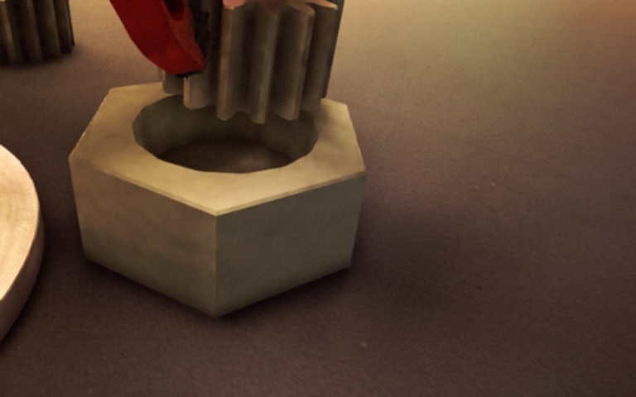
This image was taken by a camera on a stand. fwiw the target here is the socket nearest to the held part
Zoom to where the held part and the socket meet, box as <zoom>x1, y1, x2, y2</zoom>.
<zoom>30, 0, 420, 390</zoom>
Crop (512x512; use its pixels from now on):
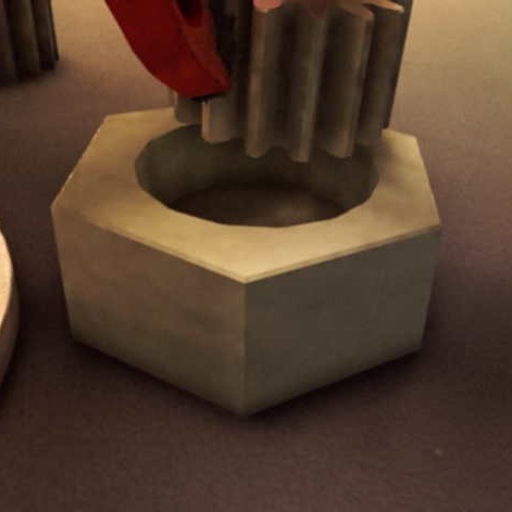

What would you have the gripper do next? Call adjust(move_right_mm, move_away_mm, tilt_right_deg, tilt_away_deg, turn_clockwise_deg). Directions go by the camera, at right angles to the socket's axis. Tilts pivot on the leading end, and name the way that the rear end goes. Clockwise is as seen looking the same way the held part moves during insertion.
adjust(-3.7, -14.6, -3, 3, 0)

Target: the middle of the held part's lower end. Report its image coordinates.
(281, 108)

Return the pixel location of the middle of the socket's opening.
(260, 165)

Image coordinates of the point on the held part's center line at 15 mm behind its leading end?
(288, 33)

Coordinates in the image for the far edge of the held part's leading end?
(281, 67)

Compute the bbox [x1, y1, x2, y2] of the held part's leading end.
[169, 65, 387, 163]

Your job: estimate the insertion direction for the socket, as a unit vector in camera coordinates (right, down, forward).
[-0.11, 0.83, 0.55]

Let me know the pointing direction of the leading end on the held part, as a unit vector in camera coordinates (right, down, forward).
[-0.17, 0.80, 0.58]

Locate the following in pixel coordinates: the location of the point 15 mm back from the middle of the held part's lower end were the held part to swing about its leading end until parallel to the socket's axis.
(284, 31)

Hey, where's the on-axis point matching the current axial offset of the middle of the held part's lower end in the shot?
(260, 138)

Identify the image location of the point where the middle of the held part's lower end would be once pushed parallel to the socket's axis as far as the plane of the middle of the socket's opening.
(280, 133)
